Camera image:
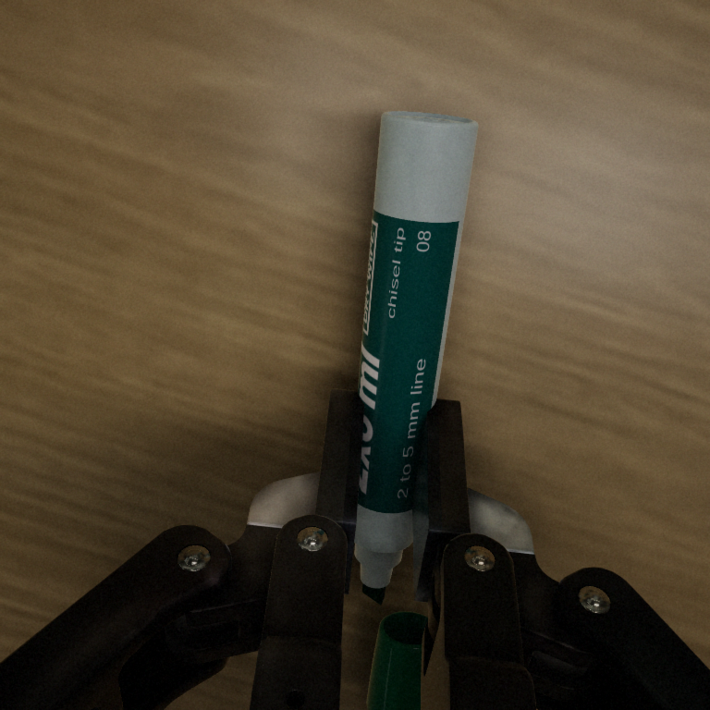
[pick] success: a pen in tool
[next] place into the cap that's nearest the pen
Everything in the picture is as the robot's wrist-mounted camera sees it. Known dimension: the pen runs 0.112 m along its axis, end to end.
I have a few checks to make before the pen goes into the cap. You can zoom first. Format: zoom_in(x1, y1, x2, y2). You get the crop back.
zoom_in(220, 440, 470, 690)
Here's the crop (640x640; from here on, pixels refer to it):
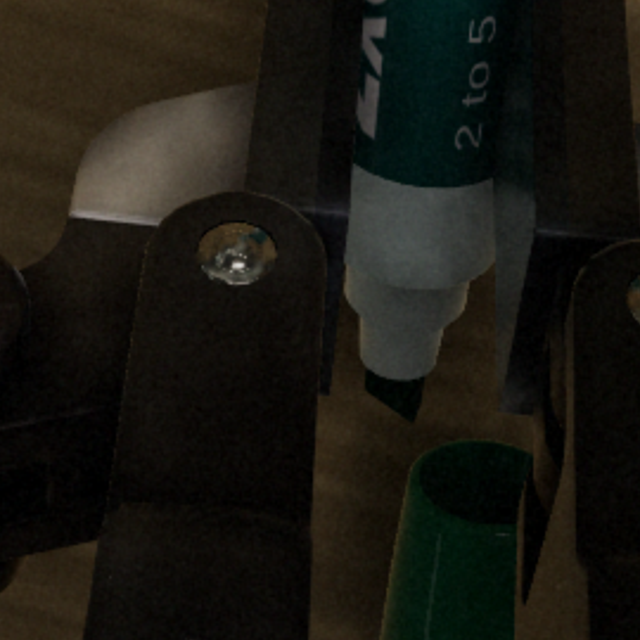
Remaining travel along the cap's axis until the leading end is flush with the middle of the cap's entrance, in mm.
10 mm
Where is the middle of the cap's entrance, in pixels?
[488, 482]
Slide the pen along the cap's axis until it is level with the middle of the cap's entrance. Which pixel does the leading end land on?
[394, 500]
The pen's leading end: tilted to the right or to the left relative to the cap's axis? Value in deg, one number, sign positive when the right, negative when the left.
-2
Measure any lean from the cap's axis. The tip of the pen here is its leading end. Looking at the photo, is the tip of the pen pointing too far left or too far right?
It's pointing too far left.
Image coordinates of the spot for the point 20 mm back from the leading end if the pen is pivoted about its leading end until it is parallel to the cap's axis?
[418, 214]
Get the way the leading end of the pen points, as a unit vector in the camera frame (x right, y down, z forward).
[-0.09, 0.92, 0.38]
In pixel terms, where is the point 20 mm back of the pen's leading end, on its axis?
[423, 231]
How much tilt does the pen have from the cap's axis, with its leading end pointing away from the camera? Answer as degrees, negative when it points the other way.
8
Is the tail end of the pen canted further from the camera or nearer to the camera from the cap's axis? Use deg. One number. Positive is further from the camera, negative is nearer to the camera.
-8
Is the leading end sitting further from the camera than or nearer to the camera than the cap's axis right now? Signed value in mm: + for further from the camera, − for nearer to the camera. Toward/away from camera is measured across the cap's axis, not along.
-5
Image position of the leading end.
[402, 408]
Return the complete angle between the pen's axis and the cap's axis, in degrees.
8
